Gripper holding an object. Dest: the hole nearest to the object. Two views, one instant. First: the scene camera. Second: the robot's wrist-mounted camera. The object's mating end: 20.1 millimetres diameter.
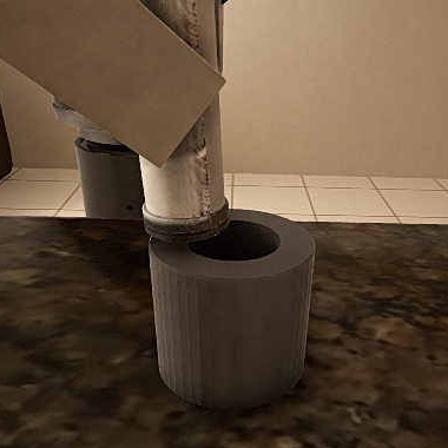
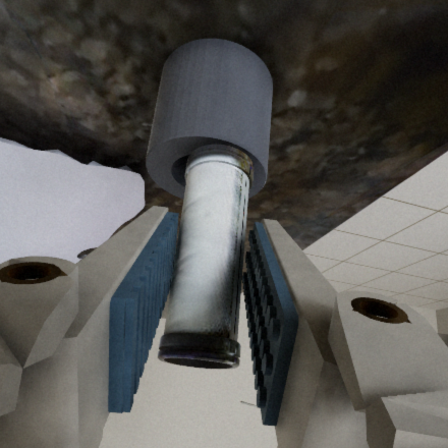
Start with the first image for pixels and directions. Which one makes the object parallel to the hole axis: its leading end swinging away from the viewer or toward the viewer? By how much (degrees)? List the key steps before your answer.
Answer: If it were straight, the object would be seen about 67° from end-on
It's seen about 67° from end-on
Its back end leans 67 - 67 = 0°
Answer: 0°
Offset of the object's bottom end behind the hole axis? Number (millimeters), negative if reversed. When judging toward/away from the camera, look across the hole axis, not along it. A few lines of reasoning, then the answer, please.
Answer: The first image: leading end at (188, 225), hole at (233, 238)
The second image: leading end at (220, 165), hole at (206, 175)
Let g be the gap along the axis, d the offset away from the first image's camera, and s the offset to the right in the first image
s ≈ -10.7 mm
In the first image it looks 3.1 mm out along the axis: 0.91 g + 0.42 d + 0.02 s = 3.1
In the second image it looks 3.9 mm across the axis (right is positive): 0.99 d - 0.11 s = 3.9
Solving: g = 2.4 mm, d = 2.8 mm
Answer: 2.8
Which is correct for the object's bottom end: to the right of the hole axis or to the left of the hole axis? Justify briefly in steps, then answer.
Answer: Leading end at (188, 225), hole at (233, 238)
Gap along the axis ≈ 2.4 mm
Pushed straight in, it lands at (188, 234)
Its miss has a component of 44.5 px to the left
Scale that way ≈ 4.16 px/mm
Offset = 44.5 / 4.16 = 10.7 mm
Answer: left
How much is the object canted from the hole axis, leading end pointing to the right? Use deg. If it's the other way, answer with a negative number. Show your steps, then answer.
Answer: Leading end at (188, 225)
30 mm back along its center line: (175, 94)
If it were straight, that would be at (182, 93)
The difference has a component of 7.3 px to the left
At about 4.82 px/mm, that's 7.3 / 4.82 = 1.5 mm
Its back end leans asin(1.5 / 30) = 3° that way, so its leading end points to the right
Answer: 3
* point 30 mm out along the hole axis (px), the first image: (233, 109)
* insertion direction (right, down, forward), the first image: [-0.04, 0.87, 0.50]
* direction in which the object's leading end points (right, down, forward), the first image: [0.01, 0.86, 0.51]
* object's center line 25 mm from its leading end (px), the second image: (212, 240)
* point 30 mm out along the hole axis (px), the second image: (195, 260)
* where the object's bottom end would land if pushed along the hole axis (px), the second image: (221, 158)
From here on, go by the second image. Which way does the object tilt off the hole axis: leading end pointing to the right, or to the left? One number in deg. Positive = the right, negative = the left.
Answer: 0
